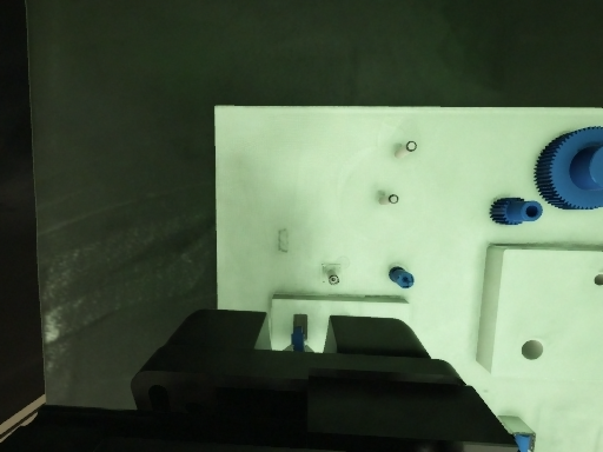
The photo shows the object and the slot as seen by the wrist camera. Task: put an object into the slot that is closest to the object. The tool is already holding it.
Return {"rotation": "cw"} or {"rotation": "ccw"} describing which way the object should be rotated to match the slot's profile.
{"rotation": "cw"}
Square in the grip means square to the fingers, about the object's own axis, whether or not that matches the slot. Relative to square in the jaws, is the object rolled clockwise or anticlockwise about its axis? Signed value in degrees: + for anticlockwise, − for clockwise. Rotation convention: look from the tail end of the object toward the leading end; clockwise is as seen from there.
9
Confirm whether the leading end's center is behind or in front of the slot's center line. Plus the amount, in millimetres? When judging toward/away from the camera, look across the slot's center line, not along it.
5.5 mm behind
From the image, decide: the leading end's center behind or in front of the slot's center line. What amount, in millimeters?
5.5 mm behind
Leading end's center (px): [299, 336]
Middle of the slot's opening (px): [300, 327]
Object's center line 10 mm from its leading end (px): [299, 345]
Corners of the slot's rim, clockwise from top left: [296, 316], [304, 316], [304, 338], [295, 338]
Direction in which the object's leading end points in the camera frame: [0.02, -0.09, 1.00]
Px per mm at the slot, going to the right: 1.2
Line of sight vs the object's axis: 37 degrees
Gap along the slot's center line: 3.9 mm
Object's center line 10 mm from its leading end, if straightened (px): [298, 345]
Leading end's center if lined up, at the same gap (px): [300, 330]
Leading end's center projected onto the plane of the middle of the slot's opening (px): [299, 333]
